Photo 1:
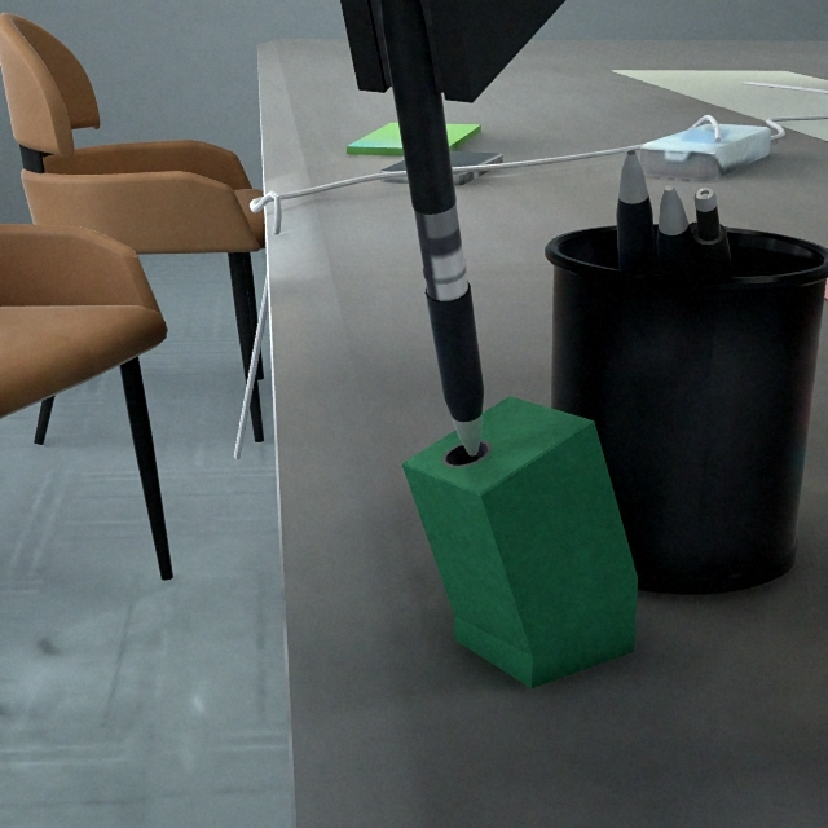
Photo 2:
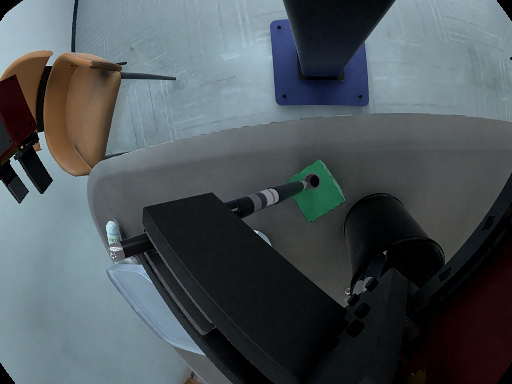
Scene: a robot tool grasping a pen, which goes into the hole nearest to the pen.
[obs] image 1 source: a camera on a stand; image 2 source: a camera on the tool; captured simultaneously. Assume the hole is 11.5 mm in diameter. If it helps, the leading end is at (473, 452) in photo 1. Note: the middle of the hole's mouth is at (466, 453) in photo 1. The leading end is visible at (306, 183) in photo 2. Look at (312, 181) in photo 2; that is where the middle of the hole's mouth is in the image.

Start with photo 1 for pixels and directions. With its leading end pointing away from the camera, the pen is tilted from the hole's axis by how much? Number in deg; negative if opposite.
14
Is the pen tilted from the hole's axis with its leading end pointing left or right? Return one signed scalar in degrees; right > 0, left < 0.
-7
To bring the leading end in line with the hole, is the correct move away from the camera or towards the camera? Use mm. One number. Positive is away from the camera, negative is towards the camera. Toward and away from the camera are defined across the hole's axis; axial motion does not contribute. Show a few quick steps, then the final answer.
Leading end at (473, 452), hole at (466, 453)
Gap along the axis ≈ 2.0 mm
Pushed straight in, it lands at (475, 459)
Its miss has a component of 7.9 px towards the camera
Scale that way ≈ 1.73 px/mm
Offset = 7.9 / 1.73 = 4.6 mm
Answer: 4.6
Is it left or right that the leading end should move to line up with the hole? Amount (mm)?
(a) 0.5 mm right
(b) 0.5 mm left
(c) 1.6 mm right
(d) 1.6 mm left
d
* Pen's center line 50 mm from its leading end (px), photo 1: (448, 296)
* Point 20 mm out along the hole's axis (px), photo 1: (445, 387)
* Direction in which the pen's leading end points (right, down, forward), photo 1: [0.14, 0.76, 0.63]
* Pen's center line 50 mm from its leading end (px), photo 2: (273, 195)
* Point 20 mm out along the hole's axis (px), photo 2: (308, 181)
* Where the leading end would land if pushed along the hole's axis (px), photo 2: (306, 183)
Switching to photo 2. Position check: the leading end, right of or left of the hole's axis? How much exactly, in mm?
Left, 4.5 mm
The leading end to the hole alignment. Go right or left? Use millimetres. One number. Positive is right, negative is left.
4.5
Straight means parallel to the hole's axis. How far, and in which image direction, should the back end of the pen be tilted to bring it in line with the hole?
14° to the right
